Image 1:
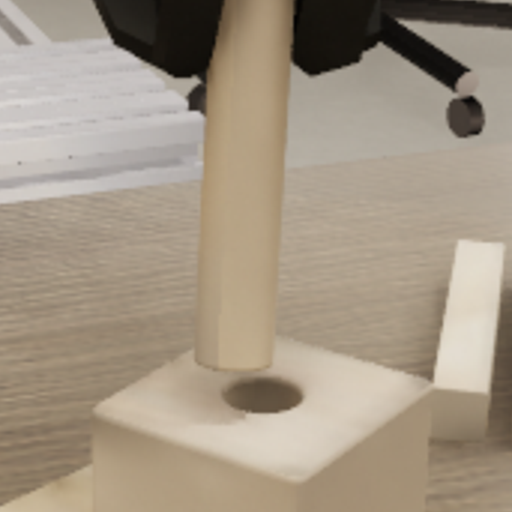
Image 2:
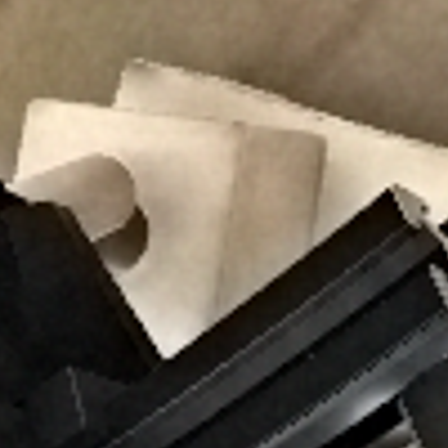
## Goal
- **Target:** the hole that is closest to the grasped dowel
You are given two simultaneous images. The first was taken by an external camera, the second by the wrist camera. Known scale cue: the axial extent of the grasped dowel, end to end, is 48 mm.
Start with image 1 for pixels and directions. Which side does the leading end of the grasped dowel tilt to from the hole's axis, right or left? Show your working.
Leading end at (233,363)
30 mm back along its center line: (247,104)
If it were straight, that would be at (236,117)
The difference has a component of 10.2 px right
At about 9.01 px/mm, that's 10.2 / 9.01 = 1.1 mm
Its tail end leans asin(1.1 / 30) = 2° that way, so its leading end points left
So: Left

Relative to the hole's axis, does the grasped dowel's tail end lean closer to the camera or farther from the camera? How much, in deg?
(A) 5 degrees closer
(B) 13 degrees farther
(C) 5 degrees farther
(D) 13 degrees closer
B

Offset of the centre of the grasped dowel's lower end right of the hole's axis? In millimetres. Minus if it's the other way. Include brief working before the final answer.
Leading end at (233,363), hole at (262,392)
Gap along the axis ≈ 5.6 mm
Pushed straight in, it lands at (232,406)
Its miss has a component of 29.9 px left
Scale that way ≈ 8.52 px/mm
Offset = 29.9 / 8.52 = 3.5 mm
So: -3.5

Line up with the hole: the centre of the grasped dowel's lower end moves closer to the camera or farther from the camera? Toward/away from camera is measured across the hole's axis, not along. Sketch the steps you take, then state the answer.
Image 1: leading end at (233,363), hole at (262,392)
Image 2: leading end at (100,192), hole at (110,233)
Let g be the gap along the axis, d the offset away from image 1's camera, and s the offset to the right in image 1
s ≈ -3.5 mm
In image 1 it looks 3.3 mm out along the axis: 0.89 g + 0.46 d = 3.3
In image 2 it looks -4.8 mm across the axis (down is positive): 0.91 d + 0.42 s = -4.8
Solving: g = 5.6 mm, d = -3.7 mm
So: Farther
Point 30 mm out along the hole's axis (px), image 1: (267,154)
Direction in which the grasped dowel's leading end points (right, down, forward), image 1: [-0.06, 0.98, 0.17]
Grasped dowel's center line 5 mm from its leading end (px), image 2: (81,200)
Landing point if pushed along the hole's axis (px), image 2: (124,193)

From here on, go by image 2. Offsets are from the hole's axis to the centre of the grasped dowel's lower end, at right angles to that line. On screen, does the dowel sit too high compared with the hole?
Yes
